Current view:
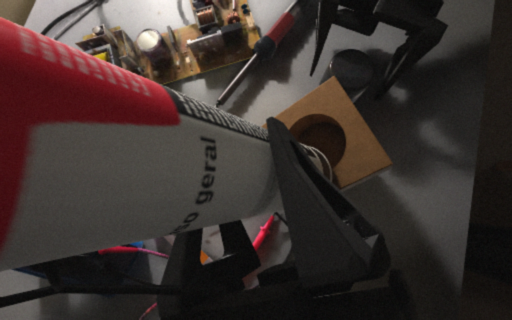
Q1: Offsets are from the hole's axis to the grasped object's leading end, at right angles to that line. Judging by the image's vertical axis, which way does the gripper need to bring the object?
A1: Up

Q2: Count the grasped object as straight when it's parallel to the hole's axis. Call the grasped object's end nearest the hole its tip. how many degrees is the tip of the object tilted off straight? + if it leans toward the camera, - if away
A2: +3°

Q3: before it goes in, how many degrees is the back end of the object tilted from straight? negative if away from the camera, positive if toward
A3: -3°
